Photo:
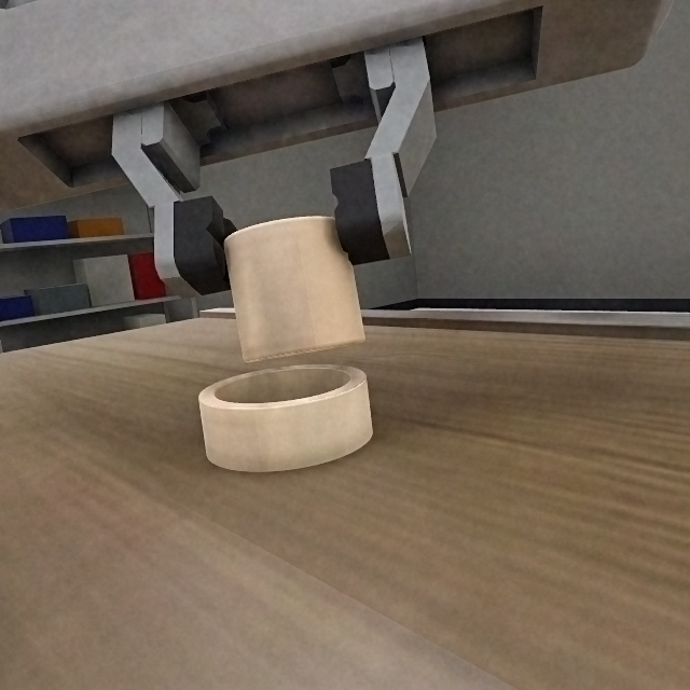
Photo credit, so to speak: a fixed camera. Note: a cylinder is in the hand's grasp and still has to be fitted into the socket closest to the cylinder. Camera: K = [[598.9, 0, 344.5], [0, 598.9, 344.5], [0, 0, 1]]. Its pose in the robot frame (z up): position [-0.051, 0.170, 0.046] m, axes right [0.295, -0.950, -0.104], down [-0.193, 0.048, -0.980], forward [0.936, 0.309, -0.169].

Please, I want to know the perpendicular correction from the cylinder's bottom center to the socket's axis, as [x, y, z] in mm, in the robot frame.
[-1.5, 6.0, 0.0]
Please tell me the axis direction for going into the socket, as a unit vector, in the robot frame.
[0.00, 0.00, -1.00]
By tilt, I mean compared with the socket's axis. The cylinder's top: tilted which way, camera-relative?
Away from the camera.
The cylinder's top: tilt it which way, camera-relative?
Toward the camera.
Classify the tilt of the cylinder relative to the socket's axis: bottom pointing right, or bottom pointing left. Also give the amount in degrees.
3° right
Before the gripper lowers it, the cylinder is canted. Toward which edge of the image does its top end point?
Left
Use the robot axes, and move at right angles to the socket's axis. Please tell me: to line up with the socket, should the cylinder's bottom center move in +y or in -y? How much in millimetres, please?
6.0 mm +y
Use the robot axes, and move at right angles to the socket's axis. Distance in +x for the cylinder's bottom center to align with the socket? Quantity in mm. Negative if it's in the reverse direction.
-1.5
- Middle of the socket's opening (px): (283, 384)
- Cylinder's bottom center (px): (305, 352)
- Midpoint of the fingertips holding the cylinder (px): (286, 272)
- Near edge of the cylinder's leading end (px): (306, 351)
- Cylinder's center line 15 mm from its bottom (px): (294, 290)
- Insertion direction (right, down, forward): [0.10, 0.98, 0.17]
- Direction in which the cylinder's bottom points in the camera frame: [0.17, 0.99, -0.01]
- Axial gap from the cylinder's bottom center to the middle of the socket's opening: 7.2 mm
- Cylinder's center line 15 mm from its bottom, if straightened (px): (297, 289)
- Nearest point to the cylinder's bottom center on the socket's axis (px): (279, 354)
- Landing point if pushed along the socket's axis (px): (308, 381)
